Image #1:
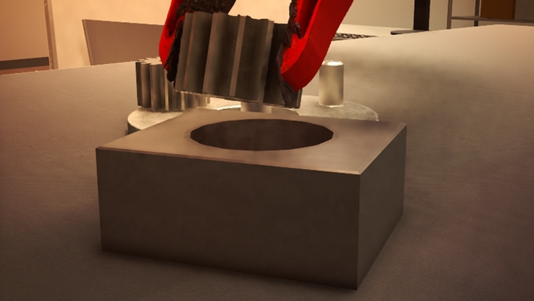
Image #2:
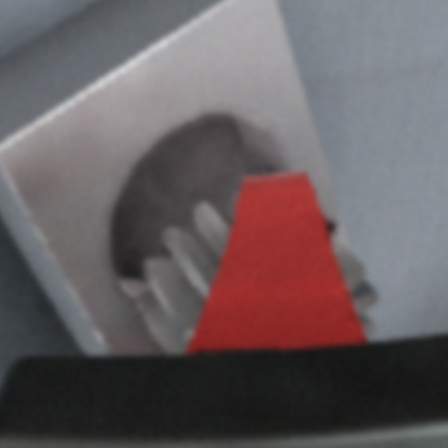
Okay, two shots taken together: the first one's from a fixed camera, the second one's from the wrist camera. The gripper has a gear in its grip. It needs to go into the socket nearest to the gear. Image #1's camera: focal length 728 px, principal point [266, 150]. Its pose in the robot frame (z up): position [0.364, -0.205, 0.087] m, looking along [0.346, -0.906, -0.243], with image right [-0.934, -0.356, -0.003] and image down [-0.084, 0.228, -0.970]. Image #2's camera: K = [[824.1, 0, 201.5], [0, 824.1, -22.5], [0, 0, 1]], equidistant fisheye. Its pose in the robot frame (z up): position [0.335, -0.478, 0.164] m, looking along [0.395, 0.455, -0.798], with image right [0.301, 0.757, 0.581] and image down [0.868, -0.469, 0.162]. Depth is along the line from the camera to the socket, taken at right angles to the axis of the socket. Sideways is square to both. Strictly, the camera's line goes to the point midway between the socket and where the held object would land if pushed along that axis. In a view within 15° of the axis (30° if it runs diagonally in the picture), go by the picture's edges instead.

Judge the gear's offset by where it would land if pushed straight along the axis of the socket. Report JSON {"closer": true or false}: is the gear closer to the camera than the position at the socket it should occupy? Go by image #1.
{"closer": false}
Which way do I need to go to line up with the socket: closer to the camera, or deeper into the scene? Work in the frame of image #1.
Closer to the camera.
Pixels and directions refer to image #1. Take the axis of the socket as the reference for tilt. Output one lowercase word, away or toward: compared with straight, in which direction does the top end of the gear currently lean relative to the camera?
away
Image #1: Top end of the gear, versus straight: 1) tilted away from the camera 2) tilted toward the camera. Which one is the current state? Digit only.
1
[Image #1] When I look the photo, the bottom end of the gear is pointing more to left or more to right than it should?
left
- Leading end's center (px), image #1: [236, 100]
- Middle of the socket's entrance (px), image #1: [261, 133]
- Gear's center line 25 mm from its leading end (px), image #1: [247, 25]
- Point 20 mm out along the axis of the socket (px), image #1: [261, 72]
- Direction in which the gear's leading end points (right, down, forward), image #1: [-0.14, 0.99, 0.04]
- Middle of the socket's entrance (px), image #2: [203, 215]
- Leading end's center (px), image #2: [231, 276]
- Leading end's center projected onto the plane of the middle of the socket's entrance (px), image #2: [204, 257]
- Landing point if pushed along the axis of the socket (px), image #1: [237, 128]
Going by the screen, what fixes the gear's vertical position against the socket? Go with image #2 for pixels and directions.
Bring it higher
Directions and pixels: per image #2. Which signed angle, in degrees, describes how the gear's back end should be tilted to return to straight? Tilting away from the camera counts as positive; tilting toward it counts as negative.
+9°
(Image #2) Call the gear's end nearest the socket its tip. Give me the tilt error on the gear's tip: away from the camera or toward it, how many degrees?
Away from the camera, 9°
